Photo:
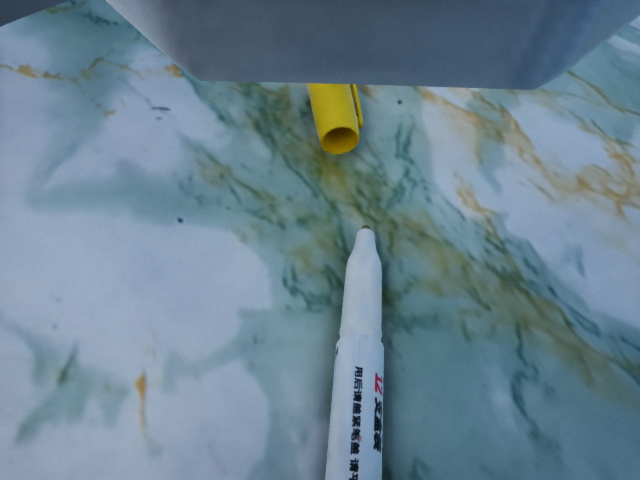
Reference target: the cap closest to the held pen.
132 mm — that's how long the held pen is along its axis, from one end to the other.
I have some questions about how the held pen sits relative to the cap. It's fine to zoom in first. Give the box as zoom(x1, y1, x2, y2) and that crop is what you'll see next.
zoom(240, 80, 500, 340)
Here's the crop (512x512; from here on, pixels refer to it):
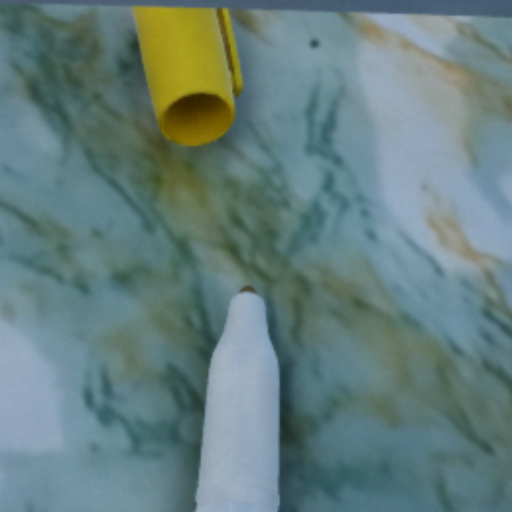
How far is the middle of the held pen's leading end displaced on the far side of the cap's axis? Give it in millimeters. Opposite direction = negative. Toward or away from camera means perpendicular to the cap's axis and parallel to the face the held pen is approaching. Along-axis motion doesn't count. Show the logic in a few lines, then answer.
Leading end at (248, 286), cap at (197, 119)
Gap along the axis ≈ 27.4 mm
Pushed straight in, it lands at (213, 129)
Its miss has a component of 13.3 px further from the camera
Scale that way ≈ 5.18 px/mm
Offset = 13.3 / 5.18 = 2.6 mm
Final answer: 2.6
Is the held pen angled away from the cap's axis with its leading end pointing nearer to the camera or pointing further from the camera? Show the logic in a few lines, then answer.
If it were straight, the held pen would be seen about 54° from end-on
It's seen about 51° from end-on
Its back end leans 54 - 51 = 3° nearer to the camera, so its leading end points further from the camera
Final answer: Further
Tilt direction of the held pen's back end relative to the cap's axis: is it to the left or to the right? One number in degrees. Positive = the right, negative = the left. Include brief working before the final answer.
Leading end at (248, 286)
20 mm back along its center line: (241, 423)
If it were straight, that would be at (279, 425)
The difference has a component of 36.3 px to the left
At about 8.83 px/mm, that's 36.3 / 8.83 = 4.1 mm
Its back end leans asin(4.1 / 20) = 12° that way, so its leading end points to the right
Final answer: -12
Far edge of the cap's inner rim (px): (202, 142)
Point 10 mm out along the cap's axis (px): (208, 173)
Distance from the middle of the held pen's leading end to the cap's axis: 3.2 mm
